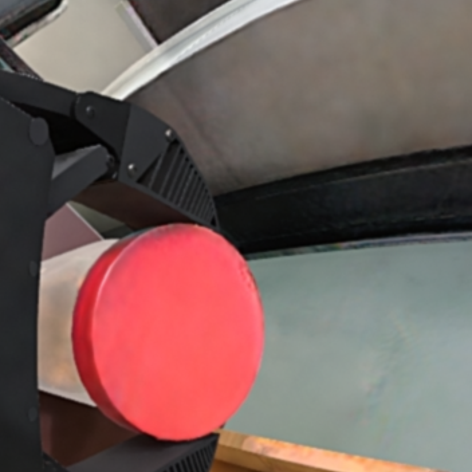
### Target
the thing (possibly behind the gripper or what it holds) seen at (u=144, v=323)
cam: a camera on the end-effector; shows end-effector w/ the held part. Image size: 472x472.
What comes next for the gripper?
Shift the held part 3 mm up in the image and 4 mm farther from the camera. Then guide it straight on.
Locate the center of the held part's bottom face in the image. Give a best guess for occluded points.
(164, 331)
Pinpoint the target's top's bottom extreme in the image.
(146, 407)
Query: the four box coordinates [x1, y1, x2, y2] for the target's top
[71, 240, 207, 406]
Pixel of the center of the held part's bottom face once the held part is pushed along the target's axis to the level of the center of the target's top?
(136, 331)
